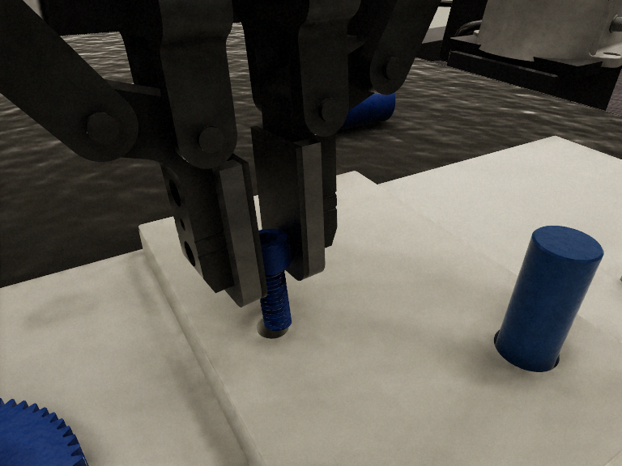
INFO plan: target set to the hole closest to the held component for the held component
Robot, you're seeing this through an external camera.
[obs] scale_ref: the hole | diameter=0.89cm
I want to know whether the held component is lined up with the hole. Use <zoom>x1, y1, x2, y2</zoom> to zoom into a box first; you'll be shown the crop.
<zoom>150, 200, 350, 400</zoom>
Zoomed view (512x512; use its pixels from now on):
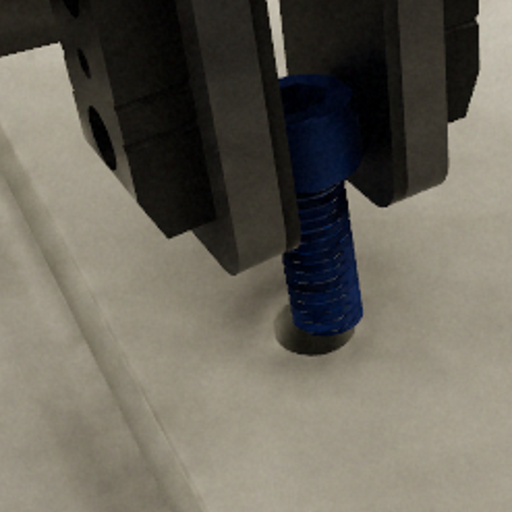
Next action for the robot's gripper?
Swing the held component's upper end 6° to the right and 9° toward the viewer, pivoting on its lower end. Shift the held component 1.6 mm to the left and 3.3 mm away from the viewer. Then push it straight in.
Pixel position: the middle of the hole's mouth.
(313, 324)
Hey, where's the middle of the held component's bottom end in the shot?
(328, 316)
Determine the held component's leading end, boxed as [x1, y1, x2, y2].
[293, 296, 363, 338]
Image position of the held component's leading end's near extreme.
(328, 338)
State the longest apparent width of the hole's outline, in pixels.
80 px
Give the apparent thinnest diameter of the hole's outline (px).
56 px
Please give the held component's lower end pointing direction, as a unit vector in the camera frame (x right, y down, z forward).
[0.10, 0.91, 0.41]
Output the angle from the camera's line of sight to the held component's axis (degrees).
55°
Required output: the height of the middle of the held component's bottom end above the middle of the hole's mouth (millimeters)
4.3 mm
